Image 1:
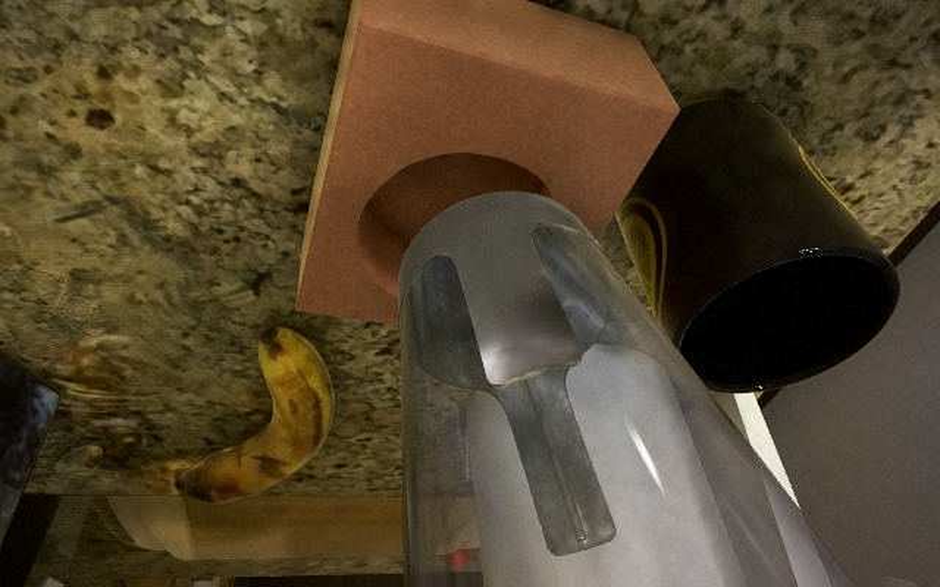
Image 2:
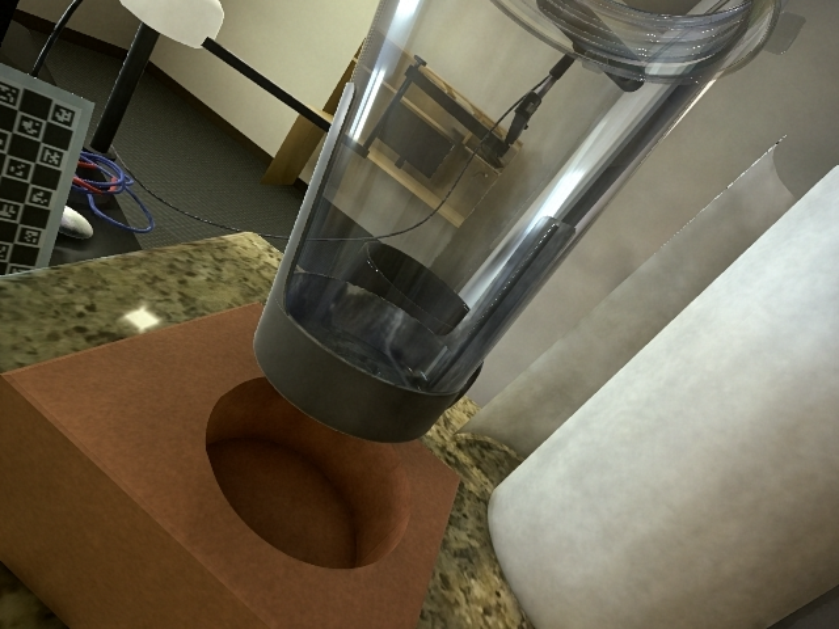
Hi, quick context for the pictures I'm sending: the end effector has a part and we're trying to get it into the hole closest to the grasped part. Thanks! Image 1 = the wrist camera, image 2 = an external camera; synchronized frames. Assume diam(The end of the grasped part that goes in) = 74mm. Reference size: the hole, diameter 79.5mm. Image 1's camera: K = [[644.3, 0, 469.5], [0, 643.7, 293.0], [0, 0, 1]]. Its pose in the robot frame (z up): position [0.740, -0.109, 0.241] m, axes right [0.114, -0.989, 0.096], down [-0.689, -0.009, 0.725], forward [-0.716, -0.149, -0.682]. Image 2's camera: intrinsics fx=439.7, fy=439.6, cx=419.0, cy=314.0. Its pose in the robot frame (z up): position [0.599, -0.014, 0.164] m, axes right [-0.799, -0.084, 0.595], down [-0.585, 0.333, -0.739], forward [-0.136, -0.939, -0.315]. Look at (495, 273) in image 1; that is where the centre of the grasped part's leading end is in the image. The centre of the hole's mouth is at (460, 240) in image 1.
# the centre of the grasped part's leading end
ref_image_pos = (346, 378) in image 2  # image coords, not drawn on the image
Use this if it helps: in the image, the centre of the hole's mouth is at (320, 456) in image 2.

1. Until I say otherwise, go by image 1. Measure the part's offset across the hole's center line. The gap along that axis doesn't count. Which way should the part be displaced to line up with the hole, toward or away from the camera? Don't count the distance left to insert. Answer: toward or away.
away
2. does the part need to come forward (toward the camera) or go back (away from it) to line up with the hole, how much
back, 7 mm
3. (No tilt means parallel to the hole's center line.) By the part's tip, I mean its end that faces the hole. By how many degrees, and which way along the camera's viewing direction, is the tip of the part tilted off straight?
6° away from the camera
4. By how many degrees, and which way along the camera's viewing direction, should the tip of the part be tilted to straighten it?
6° toward the camera
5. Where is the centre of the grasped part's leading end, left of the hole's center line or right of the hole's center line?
Right
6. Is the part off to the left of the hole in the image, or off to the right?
It's off to the right.
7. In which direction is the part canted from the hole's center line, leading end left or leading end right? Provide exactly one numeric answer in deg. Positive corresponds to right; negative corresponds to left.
-6
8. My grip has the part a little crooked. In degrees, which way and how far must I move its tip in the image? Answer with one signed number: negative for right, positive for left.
-6°
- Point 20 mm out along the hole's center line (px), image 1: (465, 277)
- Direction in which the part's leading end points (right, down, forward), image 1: [-0.18, -0.63, 0.75]
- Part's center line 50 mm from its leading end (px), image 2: (415, 257)
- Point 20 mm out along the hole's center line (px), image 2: (350, 419)
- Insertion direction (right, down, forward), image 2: [-0.60, 0.74, 0.31]
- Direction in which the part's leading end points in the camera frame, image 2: [-0.50, 0.83, 0.26]
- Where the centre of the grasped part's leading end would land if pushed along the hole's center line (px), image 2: (307, 428)
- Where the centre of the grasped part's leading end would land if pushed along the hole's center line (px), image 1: (486, 222)
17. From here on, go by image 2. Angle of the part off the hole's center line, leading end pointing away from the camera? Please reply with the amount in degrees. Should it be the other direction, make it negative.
-3
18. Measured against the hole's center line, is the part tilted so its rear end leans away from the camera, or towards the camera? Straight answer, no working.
Away
